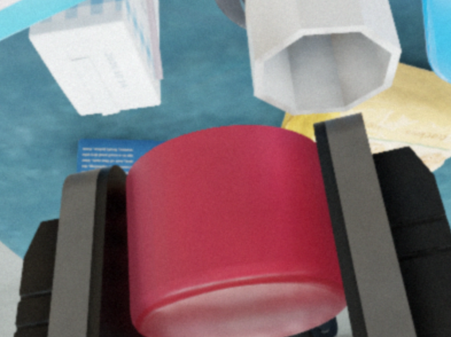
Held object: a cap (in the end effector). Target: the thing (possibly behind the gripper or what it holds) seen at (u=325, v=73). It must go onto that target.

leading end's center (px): (227, 178)
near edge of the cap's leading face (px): (213, 127)
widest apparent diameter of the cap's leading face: 202 px
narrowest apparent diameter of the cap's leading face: 93 px
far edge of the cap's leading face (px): (238, 218)
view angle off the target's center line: 54°
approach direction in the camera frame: [-0.09, -0.82, 0.57]
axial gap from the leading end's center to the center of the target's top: 15.5 mm
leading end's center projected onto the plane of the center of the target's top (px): (221, 92)

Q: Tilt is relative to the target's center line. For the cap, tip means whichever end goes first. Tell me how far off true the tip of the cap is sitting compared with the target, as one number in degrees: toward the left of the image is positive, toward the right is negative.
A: 2°

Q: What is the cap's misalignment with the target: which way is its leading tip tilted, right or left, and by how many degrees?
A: Left, 2 degrees

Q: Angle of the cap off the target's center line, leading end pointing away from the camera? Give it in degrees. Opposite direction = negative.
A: -1

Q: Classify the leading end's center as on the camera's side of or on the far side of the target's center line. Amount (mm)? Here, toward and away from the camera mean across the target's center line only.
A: 1.4 mm to the far side

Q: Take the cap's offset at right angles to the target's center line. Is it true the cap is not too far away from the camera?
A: No
